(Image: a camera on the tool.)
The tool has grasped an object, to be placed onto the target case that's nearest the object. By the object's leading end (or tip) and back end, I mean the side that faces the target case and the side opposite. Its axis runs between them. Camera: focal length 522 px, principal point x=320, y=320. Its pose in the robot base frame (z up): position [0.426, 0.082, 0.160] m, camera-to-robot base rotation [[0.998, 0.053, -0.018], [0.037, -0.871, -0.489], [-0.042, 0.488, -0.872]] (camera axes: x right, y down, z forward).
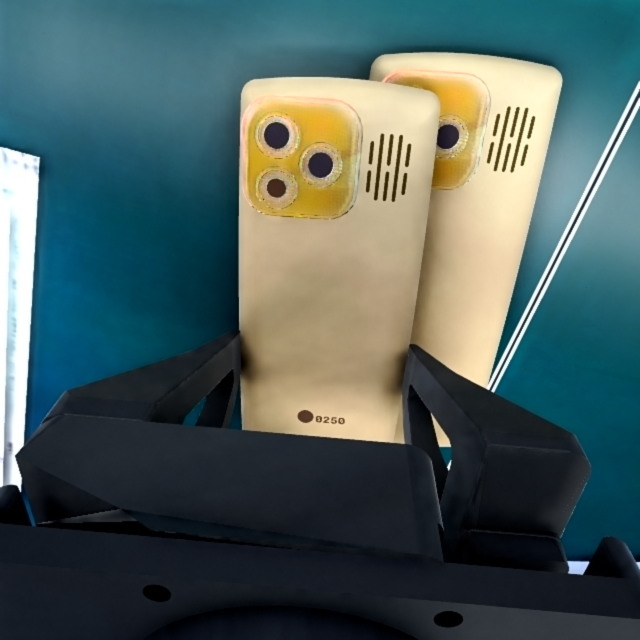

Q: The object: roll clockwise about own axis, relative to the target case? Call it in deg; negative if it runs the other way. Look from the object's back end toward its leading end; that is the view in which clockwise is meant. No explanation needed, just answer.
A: +1

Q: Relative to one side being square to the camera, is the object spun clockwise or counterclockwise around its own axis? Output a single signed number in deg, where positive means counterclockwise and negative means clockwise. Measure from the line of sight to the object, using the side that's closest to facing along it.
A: +2

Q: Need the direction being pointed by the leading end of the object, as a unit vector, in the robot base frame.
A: [0.01, -0.01, -1.00]

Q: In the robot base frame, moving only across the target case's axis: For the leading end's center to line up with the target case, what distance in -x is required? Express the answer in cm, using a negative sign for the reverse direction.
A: -3.29

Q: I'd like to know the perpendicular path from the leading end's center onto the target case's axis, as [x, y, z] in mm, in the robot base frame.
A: [32.9, 7.1, 0.0]
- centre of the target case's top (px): x=430, y=293
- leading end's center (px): x=325, y=312
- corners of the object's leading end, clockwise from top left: x=233, y=71, x=449, y=85, x=388, y=475, x=243, y=463
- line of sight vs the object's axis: 28°
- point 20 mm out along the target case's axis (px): x=441, y=324
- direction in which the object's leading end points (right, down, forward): [0.06, -0.48, 0.88]
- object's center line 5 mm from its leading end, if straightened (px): x=325, y=320
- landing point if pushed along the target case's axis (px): x=326, y=307
